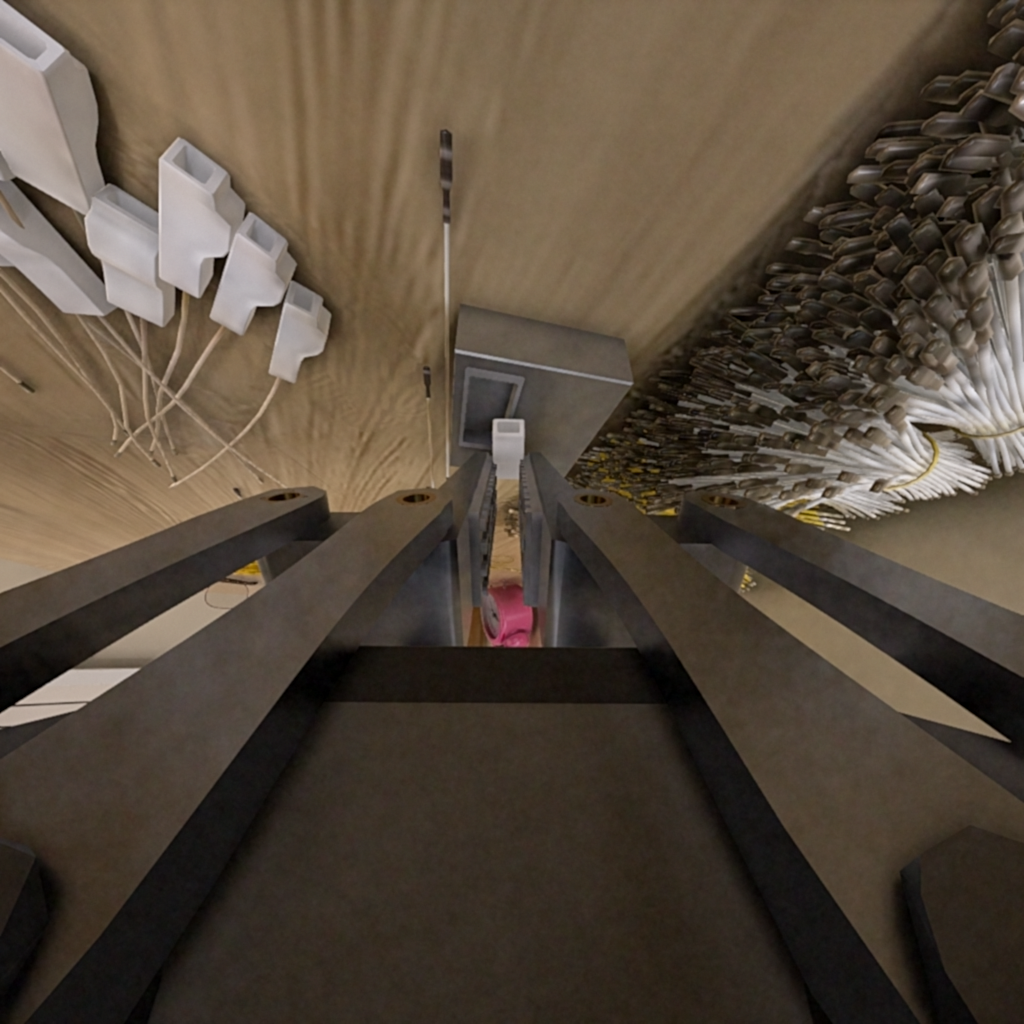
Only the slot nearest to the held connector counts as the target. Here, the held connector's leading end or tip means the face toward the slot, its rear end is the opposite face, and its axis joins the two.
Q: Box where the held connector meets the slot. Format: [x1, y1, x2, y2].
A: [450, 360, 620, 530]
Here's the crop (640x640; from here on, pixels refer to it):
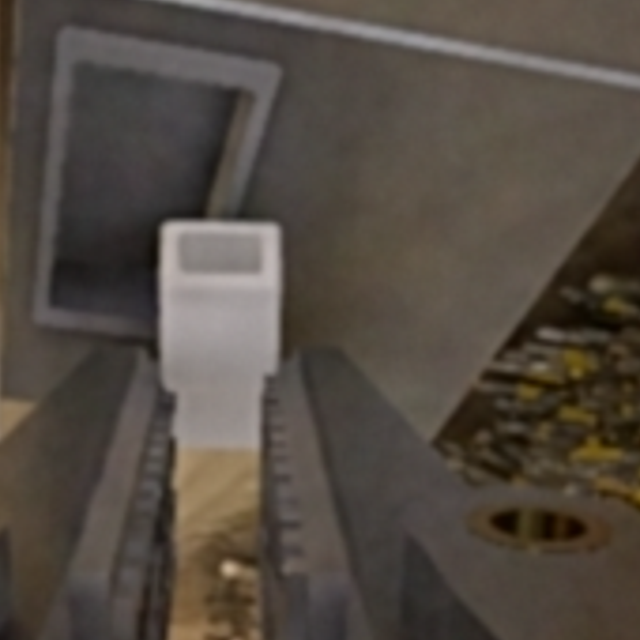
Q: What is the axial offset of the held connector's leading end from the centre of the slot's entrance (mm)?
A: 3.4 mm
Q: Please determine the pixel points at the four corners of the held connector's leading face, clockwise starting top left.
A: [162, 219], [280, 221], [266, 395], [172, 394]
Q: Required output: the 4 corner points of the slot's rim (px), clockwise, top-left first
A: [73, 58], [258, 90], [188, 326], [46, 308]
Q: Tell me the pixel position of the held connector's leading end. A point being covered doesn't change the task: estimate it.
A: [220, 317]
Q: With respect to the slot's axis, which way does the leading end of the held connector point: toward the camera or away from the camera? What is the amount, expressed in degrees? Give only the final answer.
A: 0°
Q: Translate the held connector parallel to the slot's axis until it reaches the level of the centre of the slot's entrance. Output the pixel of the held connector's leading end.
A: [220, 287]
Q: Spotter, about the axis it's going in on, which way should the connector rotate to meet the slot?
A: Clockwise
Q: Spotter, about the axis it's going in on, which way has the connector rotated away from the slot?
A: Counterclockwise
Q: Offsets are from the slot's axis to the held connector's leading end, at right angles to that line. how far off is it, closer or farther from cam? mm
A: farther, 10.0 mm
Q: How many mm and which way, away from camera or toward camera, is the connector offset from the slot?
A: 10.0 mm away from the camera.
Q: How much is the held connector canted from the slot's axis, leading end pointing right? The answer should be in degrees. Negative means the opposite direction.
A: 0
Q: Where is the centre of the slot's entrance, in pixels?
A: [139, 213]
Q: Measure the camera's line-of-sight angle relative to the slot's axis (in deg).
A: 49°
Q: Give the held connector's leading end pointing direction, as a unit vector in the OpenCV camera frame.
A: [0.01, -0.91, 0.41]
